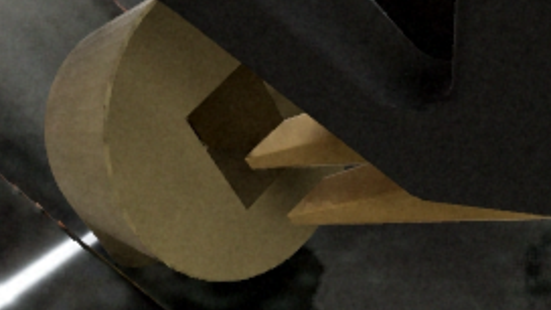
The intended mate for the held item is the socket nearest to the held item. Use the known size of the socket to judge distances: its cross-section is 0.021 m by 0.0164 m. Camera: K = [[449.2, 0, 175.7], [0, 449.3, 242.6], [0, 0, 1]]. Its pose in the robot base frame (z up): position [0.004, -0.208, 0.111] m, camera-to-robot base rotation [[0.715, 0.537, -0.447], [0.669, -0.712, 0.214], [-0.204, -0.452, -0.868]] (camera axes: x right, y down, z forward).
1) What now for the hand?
Tilt the held item's back end 10° down in the image and 9° away from the camera, pivoting on its leading end. Turn it 3° counterclockwise, as seen from its back end. Move the held item 6.0 mm up in the image and 5.1 mm towards the camera. Then guide it straight in.
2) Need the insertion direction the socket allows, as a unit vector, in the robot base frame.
[-0.84, 0.00, -0.55]
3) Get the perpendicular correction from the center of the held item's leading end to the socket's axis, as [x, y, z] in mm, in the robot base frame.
[-4.3, 0.4, 6.6]
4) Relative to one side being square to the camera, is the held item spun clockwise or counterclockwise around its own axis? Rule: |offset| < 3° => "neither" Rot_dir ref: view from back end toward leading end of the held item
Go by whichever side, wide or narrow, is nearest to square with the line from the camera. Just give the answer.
counterclockwise
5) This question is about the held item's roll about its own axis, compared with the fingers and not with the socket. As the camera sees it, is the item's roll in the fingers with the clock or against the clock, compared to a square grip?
with the clock
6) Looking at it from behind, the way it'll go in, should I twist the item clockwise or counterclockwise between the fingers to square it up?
counterclockwise
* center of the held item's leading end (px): (289, 173)
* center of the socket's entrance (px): (248, 136)
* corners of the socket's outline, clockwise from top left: (184, 118), (249, 55), (301, 151), (246, 210)
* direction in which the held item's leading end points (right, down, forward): [-0.34, -0.04, 0.94]
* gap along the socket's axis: 5.8 mm
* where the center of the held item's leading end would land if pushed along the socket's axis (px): (267, 171)
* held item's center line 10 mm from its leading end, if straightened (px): (334, 178)
